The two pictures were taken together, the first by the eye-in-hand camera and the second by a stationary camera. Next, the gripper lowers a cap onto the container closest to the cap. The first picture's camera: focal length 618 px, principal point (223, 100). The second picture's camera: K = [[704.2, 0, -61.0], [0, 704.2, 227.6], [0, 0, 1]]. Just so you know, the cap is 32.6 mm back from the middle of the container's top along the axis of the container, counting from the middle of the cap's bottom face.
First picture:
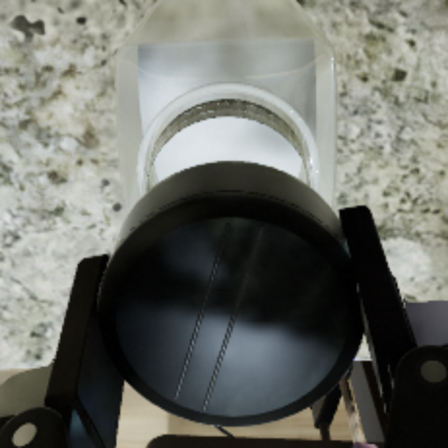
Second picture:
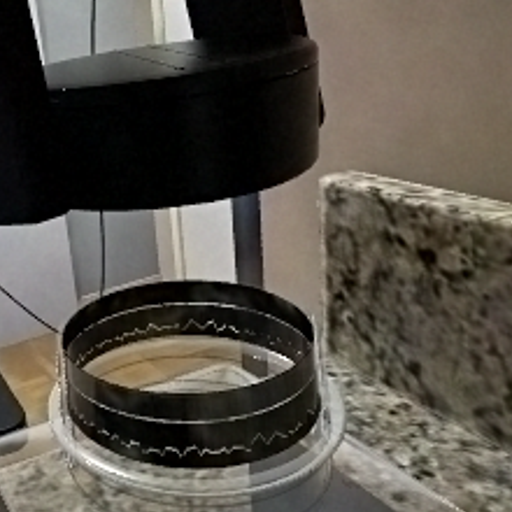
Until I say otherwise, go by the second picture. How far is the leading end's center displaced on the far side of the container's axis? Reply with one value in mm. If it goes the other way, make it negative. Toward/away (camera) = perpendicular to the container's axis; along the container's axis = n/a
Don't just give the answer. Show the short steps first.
The second picture: leading end at (152, 165), container at (180, 328)
The first picture: leading end at (232, 269), container at (228, 194)
Let g be the gap along the axis, d the offset away from the second picture's camera, and s the offset to the right in the second picture
s ≈ -2.4 mm
In the second picture it looks 30.1 mm out along the axis: 0.89 g + 0.46 d = 30.1
In the first picture it looks 17.0 mm out along the axis: 0.43 g + 0.78 d - 0.45 s = 17.0
Solving: g = 32.5 mm, d = 2.5 mm
Answer: 2.5
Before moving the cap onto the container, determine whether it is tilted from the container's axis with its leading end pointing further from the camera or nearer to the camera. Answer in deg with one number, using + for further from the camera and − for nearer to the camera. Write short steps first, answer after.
If it were straight, the cap would be seen about 75° from end-on
It's seen about 76° from end-on
Its tail end leans 76 - 75 = 1° further from the camera, so its leading end points nearer to the camera
Answer: -1
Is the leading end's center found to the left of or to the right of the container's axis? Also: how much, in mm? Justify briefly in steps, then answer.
Leading end at (152, 165), container at (180, 328)
Gap along the axis ≈ 32.6 mm
Pushed straight on, it lands at (167, 322)
Its miss has a component of 12.6 px to the left
Scale that way ≈ 5.33 px/mm
Offset = 12.6 / 5.33 = 2.4 mm
Answer: 2.4 mm left
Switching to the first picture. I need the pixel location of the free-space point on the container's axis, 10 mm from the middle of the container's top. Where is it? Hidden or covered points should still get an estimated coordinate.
(228, 210)
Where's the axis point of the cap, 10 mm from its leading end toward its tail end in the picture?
(231, 294)
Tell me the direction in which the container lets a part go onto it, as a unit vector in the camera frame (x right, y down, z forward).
[0.00, -0.29, 0.96]
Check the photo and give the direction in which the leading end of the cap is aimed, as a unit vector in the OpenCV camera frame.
[0.02, -0.29, 0.96]
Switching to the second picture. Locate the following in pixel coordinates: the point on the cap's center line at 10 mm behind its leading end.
(147, 112)
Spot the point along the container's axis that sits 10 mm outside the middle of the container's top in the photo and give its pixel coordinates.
(176, 281)
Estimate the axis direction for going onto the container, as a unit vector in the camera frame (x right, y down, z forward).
[0.18, 0.94, 0.30]
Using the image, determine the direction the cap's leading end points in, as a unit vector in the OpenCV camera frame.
[0.17, 0.94, 0.29]
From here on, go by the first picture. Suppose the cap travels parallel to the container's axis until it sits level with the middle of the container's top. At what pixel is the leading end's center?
(230, 205)
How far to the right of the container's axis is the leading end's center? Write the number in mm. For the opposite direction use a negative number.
0.7
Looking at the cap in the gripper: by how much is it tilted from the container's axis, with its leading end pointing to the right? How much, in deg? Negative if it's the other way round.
1
